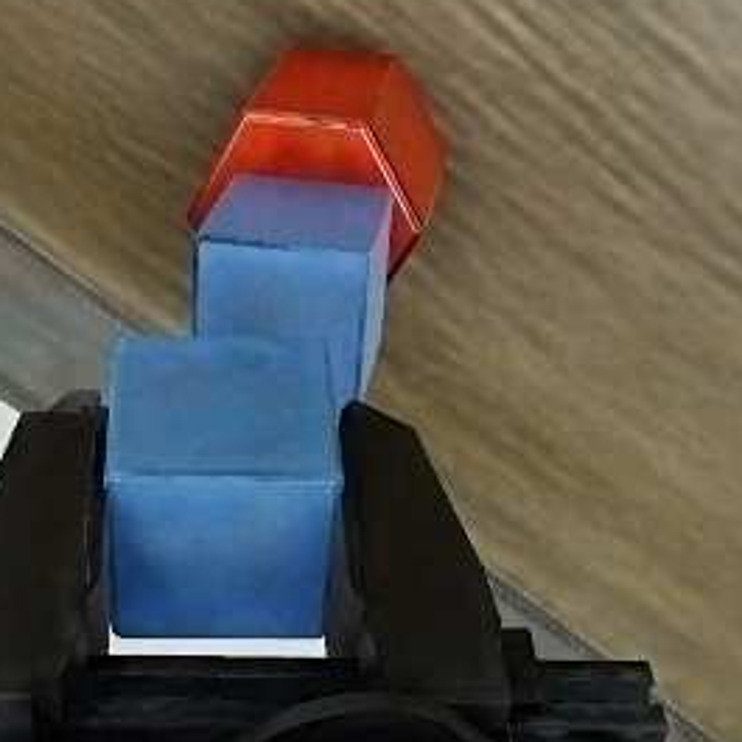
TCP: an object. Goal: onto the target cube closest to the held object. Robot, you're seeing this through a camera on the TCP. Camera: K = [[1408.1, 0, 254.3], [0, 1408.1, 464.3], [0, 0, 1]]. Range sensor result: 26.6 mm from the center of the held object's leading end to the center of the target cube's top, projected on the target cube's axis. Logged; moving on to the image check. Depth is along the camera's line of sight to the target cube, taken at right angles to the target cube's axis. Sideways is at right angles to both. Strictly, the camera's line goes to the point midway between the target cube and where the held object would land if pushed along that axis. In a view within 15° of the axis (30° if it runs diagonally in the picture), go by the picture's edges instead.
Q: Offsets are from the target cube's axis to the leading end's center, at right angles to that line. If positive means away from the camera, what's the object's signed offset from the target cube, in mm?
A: +2.7 mm

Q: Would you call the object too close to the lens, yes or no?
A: No

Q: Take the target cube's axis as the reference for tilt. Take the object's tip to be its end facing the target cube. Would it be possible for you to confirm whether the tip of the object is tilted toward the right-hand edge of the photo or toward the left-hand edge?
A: It is tilted toward the left-hand edge.

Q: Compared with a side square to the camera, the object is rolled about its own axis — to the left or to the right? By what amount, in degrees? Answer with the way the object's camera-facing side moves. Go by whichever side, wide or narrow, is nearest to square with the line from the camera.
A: Right, 2 degrees

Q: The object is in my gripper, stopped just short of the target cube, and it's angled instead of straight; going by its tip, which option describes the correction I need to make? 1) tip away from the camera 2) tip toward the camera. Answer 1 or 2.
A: 1

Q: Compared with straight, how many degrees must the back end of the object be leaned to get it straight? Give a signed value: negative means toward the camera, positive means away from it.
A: -4°

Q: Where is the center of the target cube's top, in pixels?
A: (276, 331)

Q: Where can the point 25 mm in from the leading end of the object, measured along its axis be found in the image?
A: (221, 540)

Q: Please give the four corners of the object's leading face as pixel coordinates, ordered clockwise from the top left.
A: (114, 333), (328, 336), (315, 497), (120, 495)

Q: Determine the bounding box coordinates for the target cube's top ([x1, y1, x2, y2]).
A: [189, 233, 372, 425]

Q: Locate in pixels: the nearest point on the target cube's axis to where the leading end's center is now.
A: (239, 411)

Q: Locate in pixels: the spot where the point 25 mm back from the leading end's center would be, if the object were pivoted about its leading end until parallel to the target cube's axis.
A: (175, 513)

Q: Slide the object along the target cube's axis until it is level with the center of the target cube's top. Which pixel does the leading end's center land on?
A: (258, 339)
